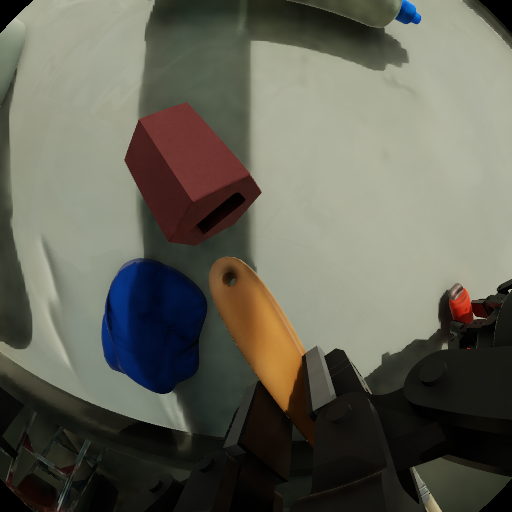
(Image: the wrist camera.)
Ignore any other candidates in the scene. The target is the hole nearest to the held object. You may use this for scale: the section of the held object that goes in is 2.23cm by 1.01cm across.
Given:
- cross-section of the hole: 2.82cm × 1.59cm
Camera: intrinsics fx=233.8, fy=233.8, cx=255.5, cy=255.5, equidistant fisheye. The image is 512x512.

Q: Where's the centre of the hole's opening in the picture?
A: (218, 215)
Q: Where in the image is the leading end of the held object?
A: (220, 261)
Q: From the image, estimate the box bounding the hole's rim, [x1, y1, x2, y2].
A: [188, 190, 246, 235]
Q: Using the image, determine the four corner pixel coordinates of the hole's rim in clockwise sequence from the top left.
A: (188, 231), (237, 190), (246, 200), (203, 235)
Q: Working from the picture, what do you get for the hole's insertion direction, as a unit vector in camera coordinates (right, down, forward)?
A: [-0.58, -0.80, 0.14]
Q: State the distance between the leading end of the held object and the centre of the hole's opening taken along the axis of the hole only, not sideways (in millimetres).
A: 18 mm
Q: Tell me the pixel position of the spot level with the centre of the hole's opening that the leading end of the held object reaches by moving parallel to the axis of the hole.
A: (199, 229)
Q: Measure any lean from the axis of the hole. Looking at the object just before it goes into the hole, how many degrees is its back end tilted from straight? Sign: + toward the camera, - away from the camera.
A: +18°
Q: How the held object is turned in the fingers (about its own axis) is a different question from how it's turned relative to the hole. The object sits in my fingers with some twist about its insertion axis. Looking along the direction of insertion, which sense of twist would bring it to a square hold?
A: Counterclockwise
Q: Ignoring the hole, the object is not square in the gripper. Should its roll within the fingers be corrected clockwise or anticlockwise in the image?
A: Anticlockwise
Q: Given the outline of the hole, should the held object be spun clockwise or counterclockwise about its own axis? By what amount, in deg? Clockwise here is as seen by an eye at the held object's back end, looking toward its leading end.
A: counterclockwise, 7°
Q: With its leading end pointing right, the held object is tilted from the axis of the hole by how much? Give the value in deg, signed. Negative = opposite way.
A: 3
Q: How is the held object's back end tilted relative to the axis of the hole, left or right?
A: left
